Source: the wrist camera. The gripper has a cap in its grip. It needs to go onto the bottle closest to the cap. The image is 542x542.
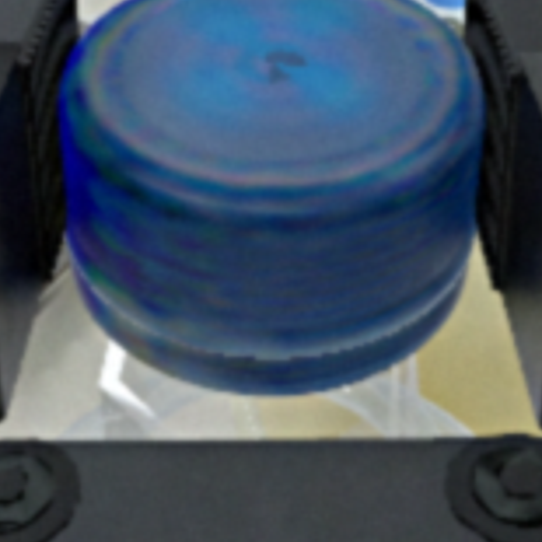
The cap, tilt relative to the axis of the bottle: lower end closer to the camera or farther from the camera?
farther
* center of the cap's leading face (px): (269, 239)
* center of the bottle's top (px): (262, 342)
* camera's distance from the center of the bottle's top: 9.7 cm
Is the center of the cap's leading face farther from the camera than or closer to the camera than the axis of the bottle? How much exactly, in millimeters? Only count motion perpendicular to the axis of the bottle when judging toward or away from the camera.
farther, 3.6 mm
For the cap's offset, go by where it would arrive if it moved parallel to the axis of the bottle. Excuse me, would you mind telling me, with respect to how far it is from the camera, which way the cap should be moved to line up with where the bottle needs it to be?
Nearer the camera
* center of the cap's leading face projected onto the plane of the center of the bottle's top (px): (270, 310)
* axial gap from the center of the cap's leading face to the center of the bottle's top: 7.5 mm
